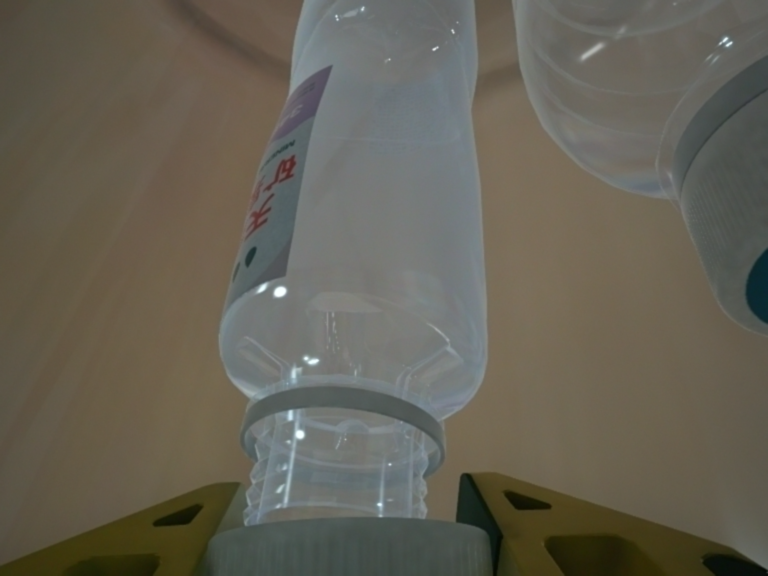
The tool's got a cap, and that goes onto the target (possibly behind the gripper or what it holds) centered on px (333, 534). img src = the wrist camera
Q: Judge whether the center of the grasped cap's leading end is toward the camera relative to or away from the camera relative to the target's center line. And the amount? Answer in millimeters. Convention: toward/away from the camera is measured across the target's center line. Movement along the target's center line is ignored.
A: toward, 16.8 mm
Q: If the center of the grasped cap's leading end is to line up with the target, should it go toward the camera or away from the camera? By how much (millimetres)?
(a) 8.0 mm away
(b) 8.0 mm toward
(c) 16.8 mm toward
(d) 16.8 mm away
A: d
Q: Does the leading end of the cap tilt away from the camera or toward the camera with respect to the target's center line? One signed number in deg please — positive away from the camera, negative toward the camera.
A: -7
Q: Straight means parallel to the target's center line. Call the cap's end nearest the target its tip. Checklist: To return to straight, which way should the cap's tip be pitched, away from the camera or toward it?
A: The tip should be pitched 7° away from the camera.
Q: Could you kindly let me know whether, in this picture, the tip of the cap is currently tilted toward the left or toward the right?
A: The tip is tilted toward the left.
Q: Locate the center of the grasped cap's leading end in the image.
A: (350, 542)
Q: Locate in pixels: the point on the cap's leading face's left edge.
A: (210, 544)
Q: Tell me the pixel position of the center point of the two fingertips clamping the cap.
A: (350, 500)
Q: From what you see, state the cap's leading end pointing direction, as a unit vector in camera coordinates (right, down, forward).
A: [-0.03, -0.86, 0.52]
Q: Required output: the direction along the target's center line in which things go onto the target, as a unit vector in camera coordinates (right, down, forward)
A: [0.06, -0.78, 0.62]
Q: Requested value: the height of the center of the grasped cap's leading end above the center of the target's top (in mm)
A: 5.4 mm
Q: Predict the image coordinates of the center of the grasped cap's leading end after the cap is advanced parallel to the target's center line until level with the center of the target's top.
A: (354, 499)
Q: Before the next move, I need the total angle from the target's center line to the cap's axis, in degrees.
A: 9 deg
